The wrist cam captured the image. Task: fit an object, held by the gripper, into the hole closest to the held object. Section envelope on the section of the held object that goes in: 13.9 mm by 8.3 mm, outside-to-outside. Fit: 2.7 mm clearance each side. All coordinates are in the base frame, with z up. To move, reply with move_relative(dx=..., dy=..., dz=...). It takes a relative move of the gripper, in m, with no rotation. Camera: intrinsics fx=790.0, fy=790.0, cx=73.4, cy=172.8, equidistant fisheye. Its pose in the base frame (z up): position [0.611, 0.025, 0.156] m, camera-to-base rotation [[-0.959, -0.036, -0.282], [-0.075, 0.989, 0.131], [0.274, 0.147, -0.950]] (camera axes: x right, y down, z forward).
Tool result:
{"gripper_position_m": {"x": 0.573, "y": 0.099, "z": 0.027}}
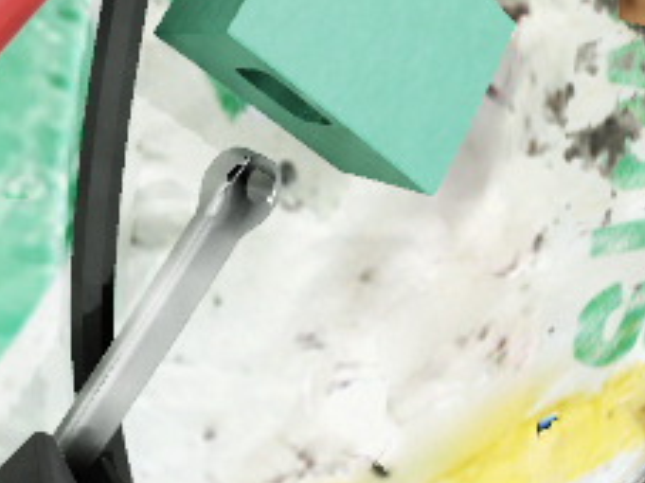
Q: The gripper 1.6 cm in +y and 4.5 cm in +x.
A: move_relative(dx=0.045, dy=0.016, dz=0.000)
